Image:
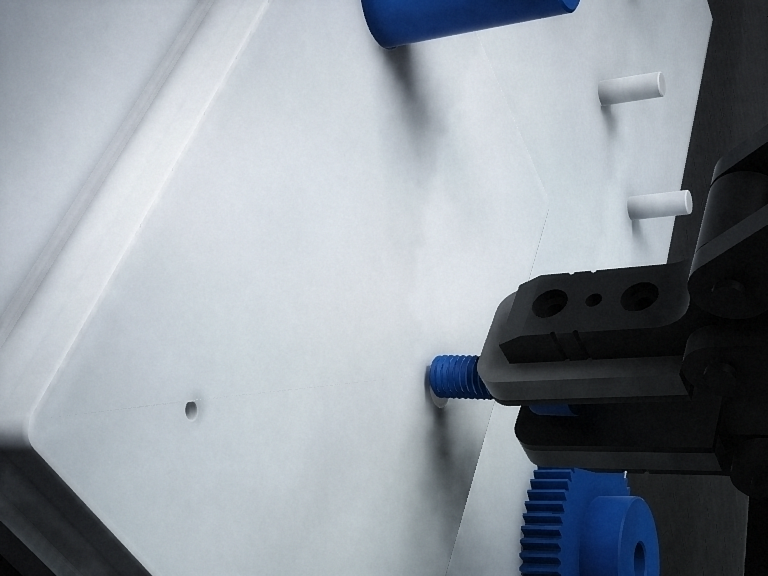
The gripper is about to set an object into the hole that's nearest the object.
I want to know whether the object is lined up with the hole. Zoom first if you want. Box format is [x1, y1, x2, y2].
[390, 340, 500, 450]
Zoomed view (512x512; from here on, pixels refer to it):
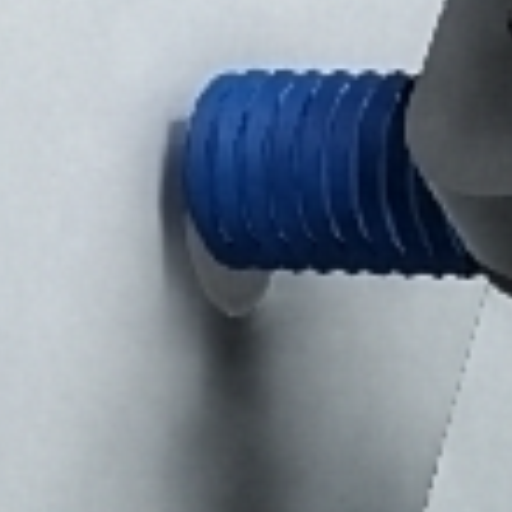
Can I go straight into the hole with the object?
No. Tilt the object's back end 3.9 degrees up in the image and 2.6 degrees away from the camera, pivoting on its leading end. Shift the object 1.4 mm down in the image and 3.5 mm away from the camera. Then slide it straight in.
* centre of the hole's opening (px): (235, 204)
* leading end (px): (232, 169)
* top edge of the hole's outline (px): (229, 95)
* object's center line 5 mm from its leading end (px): (340, 172)
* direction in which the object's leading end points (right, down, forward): [-0.86, 0.01, 0.52]
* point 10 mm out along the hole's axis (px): (455, 193)
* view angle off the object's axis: 61.4 degrees
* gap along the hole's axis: 1.7 mm
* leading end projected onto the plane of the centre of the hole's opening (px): (195, 170)
